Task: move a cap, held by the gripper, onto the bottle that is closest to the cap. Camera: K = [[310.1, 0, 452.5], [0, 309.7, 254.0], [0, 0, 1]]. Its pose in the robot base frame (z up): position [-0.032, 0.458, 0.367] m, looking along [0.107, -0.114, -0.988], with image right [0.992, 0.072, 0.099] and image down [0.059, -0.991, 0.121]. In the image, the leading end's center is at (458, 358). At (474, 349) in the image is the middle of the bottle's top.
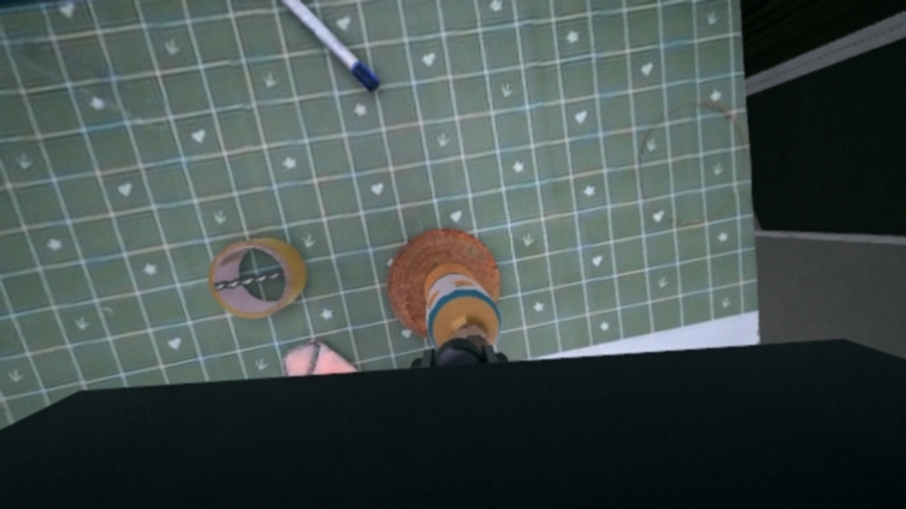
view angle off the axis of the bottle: 26°
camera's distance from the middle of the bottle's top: 22.6 cm
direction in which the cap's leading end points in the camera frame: [-0.03, -0.14, 0.99]
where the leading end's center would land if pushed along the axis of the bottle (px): (455, 348)
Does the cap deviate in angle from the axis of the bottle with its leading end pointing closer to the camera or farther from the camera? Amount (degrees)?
0°
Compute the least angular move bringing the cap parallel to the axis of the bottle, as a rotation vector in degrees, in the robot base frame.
[-2, 4, 0]
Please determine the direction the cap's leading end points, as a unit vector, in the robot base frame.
[0.07, 0.03, -1.00]
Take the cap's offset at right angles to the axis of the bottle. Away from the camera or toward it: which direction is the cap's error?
Toward the camera.
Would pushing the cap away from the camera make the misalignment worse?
No
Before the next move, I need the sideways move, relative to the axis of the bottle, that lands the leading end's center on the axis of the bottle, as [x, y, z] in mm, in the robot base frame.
[12.7, -0.3, 0.0]
